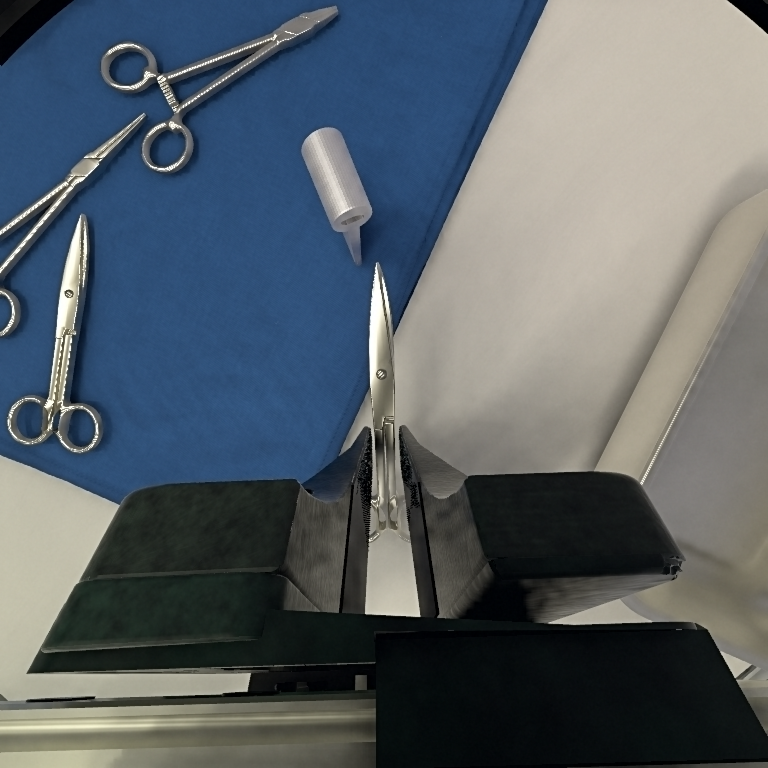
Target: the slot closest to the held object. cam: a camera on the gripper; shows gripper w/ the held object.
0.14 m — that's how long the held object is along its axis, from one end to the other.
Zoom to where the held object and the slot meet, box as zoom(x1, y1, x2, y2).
zoom(300, 180, 490, 370)
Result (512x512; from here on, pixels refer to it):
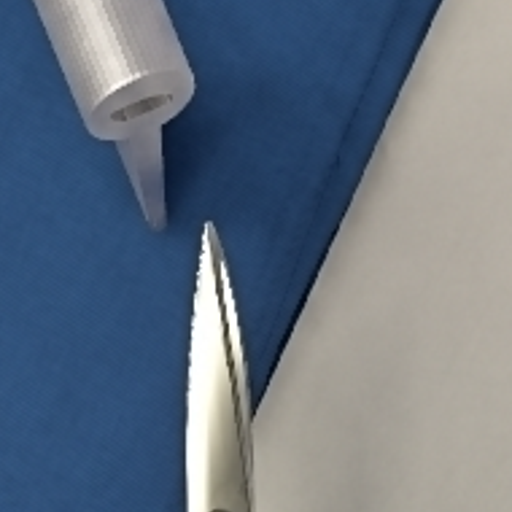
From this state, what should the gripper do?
Tilt the held object's back end 21 degrees right and 11 degrees to the near side, pivoting on its leading end. Move the held object 2.9 mm left. Then guide it straight in.
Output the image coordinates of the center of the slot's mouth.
(141, 107)
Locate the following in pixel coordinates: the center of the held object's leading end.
(208, 221)
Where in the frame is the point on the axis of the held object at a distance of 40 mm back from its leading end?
(220, 479)
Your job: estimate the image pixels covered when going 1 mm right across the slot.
6.7
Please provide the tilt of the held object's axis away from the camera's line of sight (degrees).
85 degrees
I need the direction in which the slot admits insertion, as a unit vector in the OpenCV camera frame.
[-0.38, -0.92, -0.05]
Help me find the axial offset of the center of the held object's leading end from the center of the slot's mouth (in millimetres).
19.4 mm
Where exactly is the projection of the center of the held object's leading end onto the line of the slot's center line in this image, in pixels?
(190, 228)
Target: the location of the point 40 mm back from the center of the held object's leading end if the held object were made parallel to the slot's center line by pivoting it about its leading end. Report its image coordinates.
(308, 464)
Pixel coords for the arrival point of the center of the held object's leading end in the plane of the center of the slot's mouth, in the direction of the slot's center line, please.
(159, 100)
